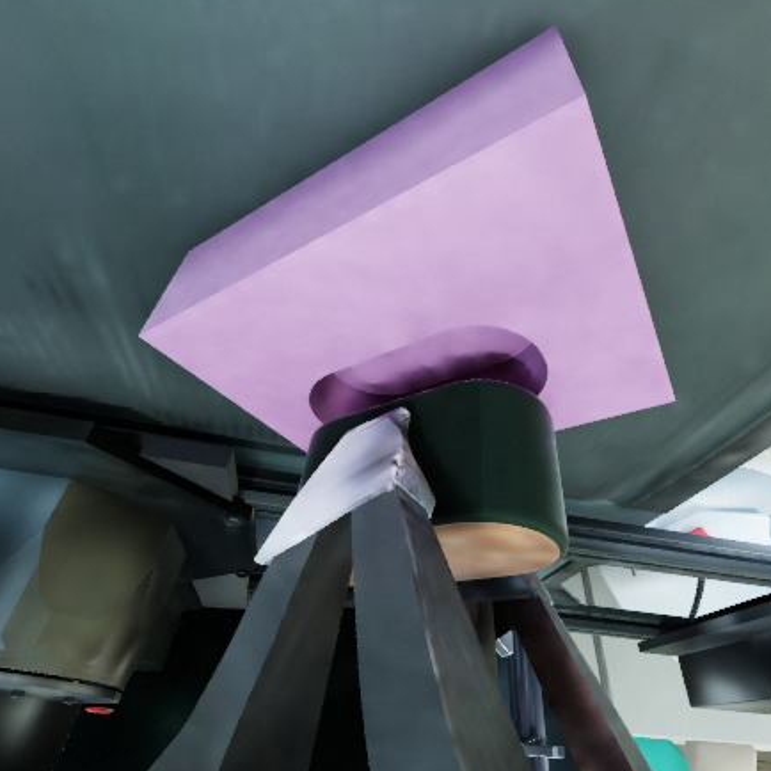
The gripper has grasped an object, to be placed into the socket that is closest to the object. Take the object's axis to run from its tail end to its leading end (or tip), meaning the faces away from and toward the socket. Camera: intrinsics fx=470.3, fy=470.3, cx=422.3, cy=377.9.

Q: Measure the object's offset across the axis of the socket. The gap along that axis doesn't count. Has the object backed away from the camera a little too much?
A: Yes
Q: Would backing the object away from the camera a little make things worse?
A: Yes
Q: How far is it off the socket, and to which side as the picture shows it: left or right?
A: 1.4 mm to the right
